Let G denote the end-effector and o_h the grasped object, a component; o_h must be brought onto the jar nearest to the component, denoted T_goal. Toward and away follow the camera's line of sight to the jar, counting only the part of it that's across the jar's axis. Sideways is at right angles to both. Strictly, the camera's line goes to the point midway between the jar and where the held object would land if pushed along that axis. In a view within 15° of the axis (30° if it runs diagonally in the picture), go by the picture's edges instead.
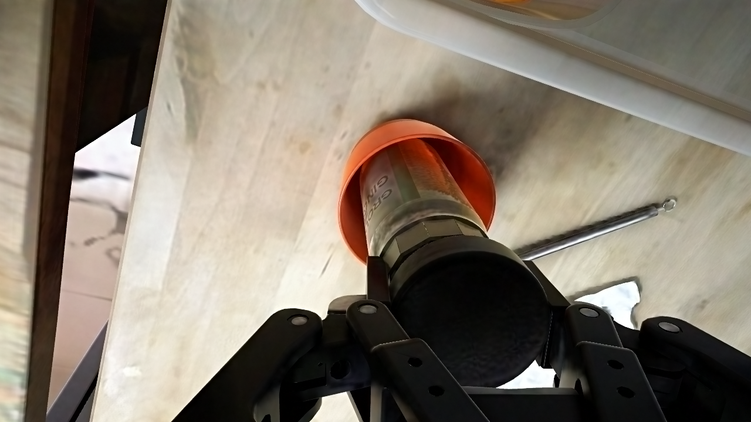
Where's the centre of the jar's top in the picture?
(443, 286)
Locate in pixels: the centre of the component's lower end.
(459, 303)
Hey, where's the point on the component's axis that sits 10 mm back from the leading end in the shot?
(466, 319)
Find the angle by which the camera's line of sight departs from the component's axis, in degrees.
31
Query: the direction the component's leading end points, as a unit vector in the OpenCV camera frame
[-0.02, -0.29, 0.96]
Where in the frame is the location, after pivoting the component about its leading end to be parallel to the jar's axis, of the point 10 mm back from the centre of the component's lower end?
(468, 323)
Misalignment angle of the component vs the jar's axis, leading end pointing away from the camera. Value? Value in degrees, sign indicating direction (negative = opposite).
11
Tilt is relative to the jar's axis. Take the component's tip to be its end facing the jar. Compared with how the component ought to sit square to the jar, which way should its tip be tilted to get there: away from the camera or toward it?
Toward it
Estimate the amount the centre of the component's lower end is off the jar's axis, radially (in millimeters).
2.7
